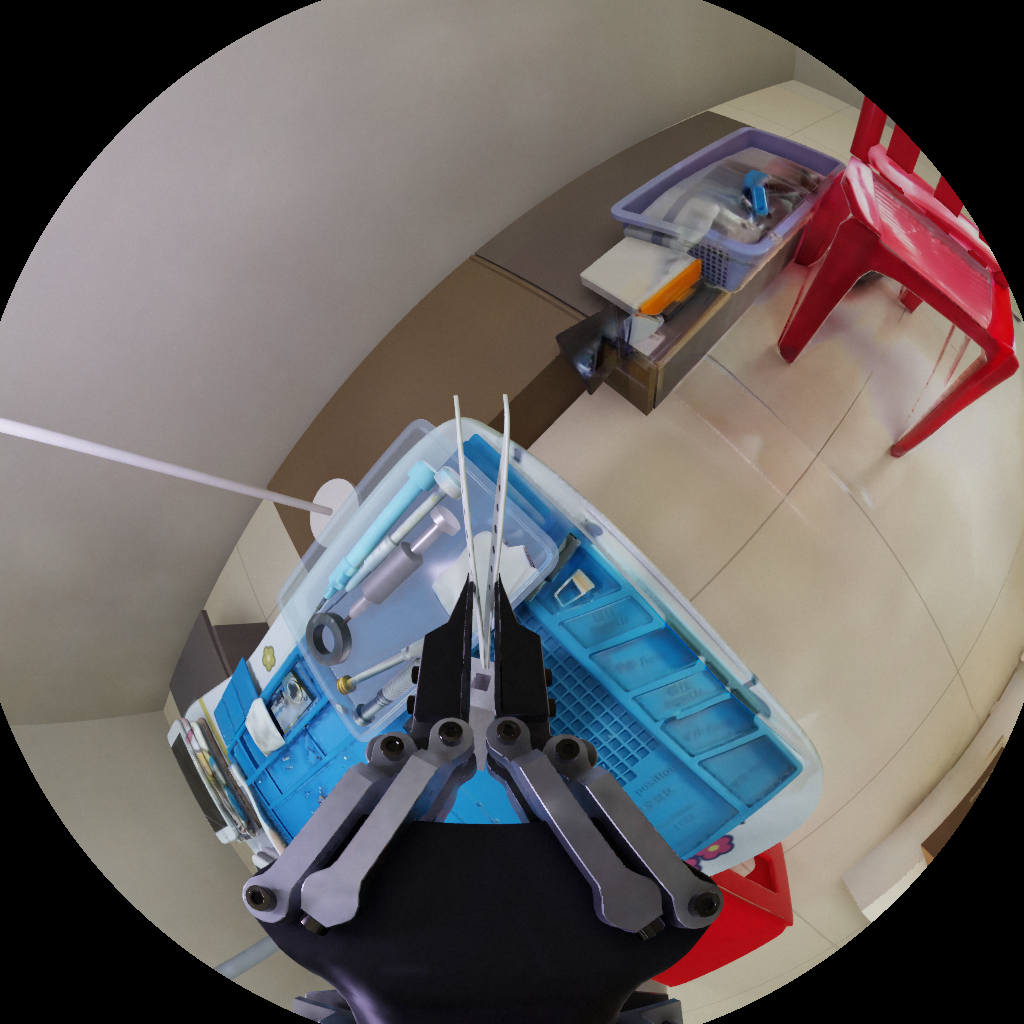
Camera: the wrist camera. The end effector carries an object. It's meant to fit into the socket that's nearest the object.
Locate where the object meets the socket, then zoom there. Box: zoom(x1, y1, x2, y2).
zoom(410, 580, 540, 710)
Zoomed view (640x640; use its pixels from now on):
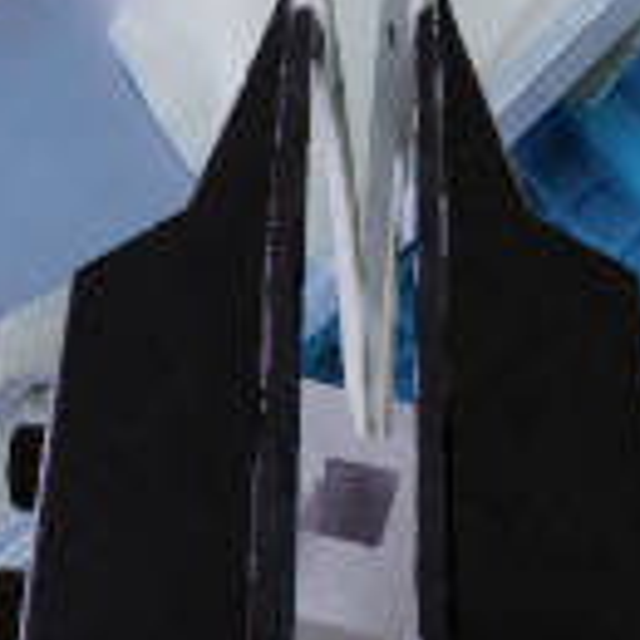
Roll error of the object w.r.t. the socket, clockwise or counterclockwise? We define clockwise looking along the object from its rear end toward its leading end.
Counterclockwise
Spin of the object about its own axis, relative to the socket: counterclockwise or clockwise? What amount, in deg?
Counterclockwise, 24 deg
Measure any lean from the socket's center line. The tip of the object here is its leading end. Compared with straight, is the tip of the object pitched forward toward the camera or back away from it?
The tip is pitched back away from the camera.
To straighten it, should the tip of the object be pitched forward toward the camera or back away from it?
The tip should be pitched forward toward the camera.
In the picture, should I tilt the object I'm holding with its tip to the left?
Yes
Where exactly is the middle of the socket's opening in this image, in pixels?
x=351, y=500
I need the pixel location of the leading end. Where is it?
x=368, y=407
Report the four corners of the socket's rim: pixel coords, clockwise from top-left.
x=326, y=455, x=402, y=472, x=378, y=548, x=298, y=529
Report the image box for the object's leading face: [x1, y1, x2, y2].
[343, 374, 393, 441]
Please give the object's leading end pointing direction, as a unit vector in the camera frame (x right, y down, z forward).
[-0.04, 0.90, 0.44]
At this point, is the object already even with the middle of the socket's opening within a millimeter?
No
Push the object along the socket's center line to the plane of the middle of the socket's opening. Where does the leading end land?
x=354, y=500
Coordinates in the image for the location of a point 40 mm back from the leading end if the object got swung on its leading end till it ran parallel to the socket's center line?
x=426, y=16
